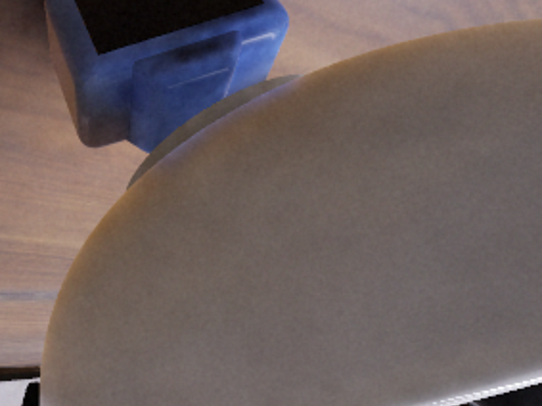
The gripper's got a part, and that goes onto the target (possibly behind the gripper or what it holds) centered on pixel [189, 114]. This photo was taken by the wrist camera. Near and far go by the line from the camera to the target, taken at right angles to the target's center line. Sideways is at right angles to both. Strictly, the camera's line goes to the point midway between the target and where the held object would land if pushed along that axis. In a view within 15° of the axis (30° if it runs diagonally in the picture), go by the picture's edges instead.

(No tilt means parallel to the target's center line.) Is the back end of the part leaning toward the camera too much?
No

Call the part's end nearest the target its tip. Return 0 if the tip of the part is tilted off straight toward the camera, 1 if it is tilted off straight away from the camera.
0

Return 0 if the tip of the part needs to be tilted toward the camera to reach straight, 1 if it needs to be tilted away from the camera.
1

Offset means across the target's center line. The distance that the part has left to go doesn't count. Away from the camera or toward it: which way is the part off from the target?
toward

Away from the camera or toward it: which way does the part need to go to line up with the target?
away

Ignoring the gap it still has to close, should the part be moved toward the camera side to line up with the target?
No

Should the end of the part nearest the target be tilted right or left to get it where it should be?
right

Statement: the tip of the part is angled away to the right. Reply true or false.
false

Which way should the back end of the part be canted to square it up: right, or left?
It should be canted left.
